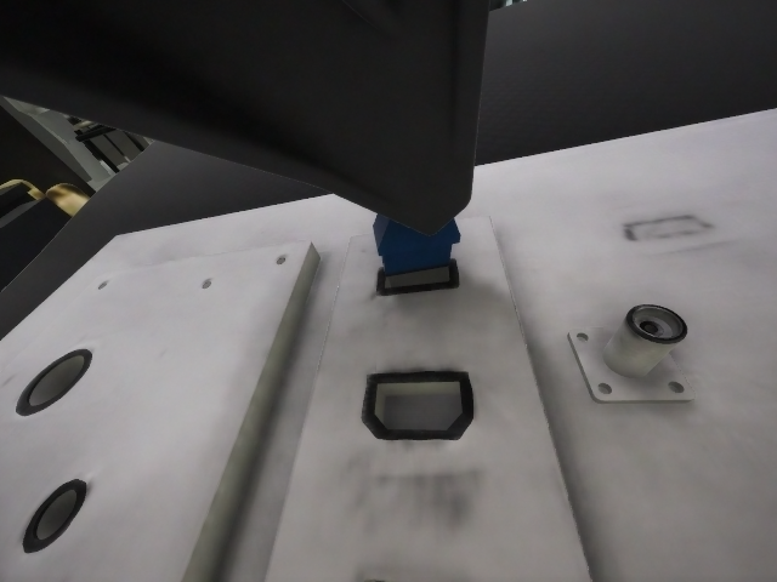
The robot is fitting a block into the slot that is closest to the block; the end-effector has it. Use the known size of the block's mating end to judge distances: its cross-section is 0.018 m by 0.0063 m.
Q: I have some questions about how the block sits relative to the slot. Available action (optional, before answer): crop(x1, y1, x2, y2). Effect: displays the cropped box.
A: crop(350, 210, 480, 340)
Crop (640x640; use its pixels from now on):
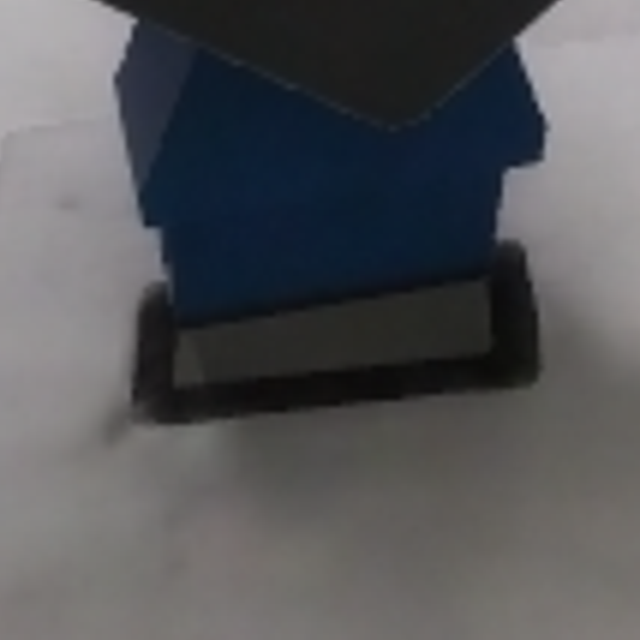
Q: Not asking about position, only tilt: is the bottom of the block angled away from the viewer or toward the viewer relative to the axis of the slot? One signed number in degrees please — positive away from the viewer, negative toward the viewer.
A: 6
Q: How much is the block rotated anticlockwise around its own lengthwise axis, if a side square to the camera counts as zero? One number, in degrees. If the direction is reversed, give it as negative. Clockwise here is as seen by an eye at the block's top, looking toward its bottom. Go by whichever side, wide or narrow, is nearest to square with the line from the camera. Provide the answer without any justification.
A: 14
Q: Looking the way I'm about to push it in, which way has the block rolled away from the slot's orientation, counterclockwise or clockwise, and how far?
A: Counterclockwise, 13°.
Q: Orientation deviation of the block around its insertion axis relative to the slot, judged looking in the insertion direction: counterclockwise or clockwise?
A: counterclockwise
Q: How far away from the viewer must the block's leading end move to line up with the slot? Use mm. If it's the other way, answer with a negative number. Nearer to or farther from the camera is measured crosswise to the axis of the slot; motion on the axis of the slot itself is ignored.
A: -0.5
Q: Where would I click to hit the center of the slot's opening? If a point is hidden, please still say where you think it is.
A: (326,326)
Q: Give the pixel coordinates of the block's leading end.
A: (321,265)
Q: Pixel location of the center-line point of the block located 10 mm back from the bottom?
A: (324,135)
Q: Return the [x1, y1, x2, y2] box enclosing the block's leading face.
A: [160, 201, 488, 332]
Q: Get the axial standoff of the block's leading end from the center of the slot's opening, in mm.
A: 4.5 mm
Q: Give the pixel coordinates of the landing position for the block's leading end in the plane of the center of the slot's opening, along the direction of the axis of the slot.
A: (334,318)
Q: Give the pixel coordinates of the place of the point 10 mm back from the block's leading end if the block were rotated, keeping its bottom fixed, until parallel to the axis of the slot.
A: (290,129)
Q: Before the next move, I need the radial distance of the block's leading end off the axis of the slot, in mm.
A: 0.7 mm
